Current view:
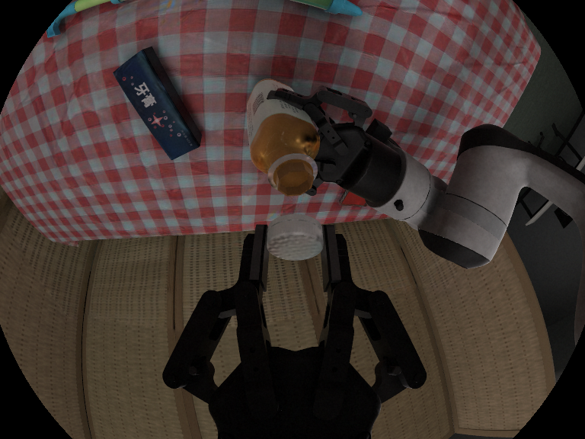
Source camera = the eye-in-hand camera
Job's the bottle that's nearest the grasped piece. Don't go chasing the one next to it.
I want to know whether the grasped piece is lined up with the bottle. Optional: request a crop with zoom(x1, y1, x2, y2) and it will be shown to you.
zoom(210, 160, 330, 280)
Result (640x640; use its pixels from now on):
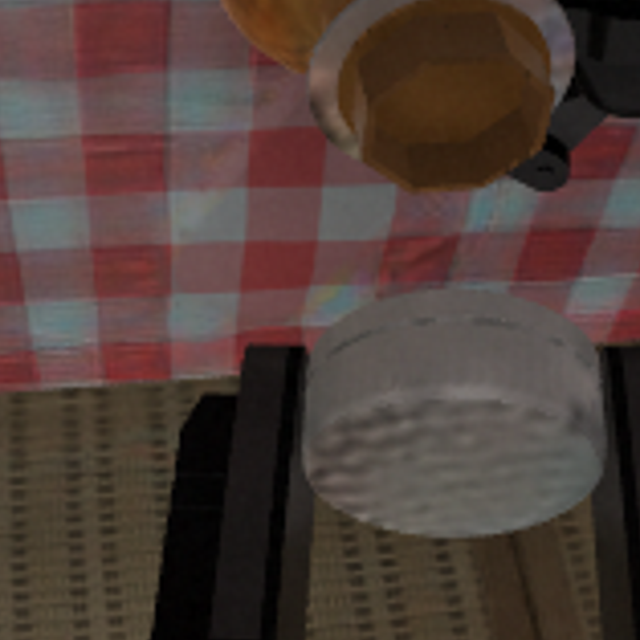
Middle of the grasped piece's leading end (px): [453, 378]
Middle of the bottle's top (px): [458, 127]
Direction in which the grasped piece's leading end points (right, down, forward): [0.00, -0.80, 0.59]
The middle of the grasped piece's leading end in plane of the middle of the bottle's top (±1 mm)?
No
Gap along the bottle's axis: 44.7 mm
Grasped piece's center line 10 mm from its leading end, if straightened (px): [470, 449]
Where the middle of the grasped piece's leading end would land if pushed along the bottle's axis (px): [392, 120]
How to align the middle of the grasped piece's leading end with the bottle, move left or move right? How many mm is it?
9.0 mm right
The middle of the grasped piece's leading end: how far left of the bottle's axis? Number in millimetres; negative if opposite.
9.0
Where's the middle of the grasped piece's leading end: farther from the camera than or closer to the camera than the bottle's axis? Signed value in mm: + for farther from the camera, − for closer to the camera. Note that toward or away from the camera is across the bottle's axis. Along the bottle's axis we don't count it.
-5.0
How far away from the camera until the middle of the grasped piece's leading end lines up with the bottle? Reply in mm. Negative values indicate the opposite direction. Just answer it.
5.0
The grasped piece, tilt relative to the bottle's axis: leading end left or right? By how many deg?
11° right
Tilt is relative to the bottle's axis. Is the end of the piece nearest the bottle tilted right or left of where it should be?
right
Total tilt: 11°
